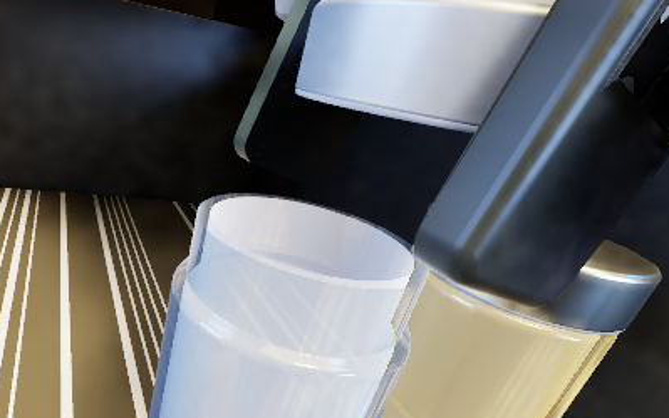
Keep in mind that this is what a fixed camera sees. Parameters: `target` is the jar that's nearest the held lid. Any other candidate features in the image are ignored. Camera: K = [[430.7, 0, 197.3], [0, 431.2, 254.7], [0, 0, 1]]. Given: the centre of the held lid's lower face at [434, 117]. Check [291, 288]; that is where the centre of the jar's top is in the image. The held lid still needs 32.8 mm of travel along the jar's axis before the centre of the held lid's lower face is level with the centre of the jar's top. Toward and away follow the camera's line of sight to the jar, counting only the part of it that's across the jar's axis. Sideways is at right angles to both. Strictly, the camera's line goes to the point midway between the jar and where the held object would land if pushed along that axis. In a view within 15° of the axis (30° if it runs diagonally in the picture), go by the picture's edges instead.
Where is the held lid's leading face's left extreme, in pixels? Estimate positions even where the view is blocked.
[296, 92]
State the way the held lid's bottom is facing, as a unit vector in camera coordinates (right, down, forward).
[-0.15, 0.90, 0.42]
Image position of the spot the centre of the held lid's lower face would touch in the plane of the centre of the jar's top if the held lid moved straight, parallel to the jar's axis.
[364, 296]
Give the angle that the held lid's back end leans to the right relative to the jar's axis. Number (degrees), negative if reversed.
-1
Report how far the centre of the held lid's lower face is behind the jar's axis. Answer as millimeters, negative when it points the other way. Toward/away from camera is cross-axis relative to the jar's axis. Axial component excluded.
7.2
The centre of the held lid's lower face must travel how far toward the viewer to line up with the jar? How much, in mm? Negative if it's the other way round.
7.2
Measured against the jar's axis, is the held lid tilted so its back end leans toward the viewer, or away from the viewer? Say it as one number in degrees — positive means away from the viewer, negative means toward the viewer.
-1
